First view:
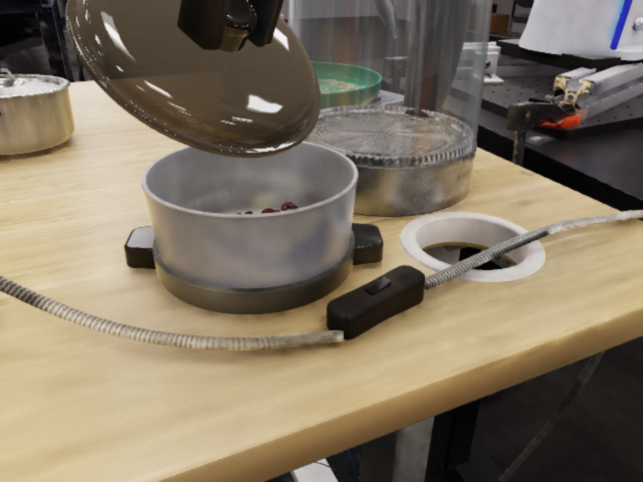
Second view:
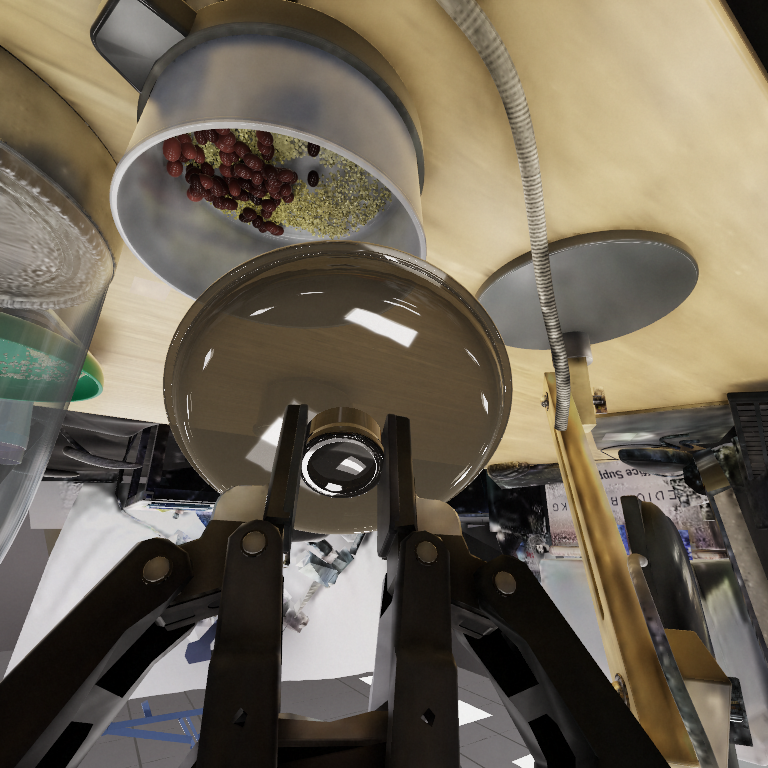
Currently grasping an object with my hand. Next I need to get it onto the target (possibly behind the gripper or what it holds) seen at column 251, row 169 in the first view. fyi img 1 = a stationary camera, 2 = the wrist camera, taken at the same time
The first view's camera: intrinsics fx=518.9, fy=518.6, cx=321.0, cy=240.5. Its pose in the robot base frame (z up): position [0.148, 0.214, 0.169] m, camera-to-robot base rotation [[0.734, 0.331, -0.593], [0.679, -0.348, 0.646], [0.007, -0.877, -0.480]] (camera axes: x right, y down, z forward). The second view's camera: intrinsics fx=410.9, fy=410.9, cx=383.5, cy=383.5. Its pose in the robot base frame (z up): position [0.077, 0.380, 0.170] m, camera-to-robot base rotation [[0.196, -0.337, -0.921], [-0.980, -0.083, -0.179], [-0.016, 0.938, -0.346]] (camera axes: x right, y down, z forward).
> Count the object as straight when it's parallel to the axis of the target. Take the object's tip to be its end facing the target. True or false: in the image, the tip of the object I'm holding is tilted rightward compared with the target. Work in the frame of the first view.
False
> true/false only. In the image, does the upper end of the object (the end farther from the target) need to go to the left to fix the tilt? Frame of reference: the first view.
true
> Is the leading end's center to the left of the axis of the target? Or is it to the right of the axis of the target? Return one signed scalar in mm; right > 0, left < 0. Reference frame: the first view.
-18
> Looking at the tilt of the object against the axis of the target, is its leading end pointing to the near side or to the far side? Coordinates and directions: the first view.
far side
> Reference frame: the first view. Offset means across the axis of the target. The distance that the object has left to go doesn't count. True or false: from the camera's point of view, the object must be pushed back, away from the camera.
True
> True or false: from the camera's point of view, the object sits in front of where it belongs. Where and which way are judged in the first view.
True
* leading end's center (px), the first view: [207, 54]
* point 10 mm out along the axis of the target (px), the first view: [250, 153]
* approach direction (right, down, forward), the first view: [-0.01, 0.88, 0.48]
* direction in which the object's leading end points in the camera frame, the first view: [-0.50, 0.49, 0.72]
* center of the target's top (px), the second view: [280, 260]
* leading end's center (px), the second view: [343, 413]
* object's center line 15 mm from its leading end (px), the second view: [343, 439]
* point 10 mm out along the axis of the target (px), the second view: [278, 280]
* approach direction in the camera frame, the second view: [0.02, -0.94, 0.35]
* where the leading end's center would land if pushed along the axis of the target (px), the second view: [352, 257]
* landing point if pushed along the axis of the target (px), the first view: [219, 187]
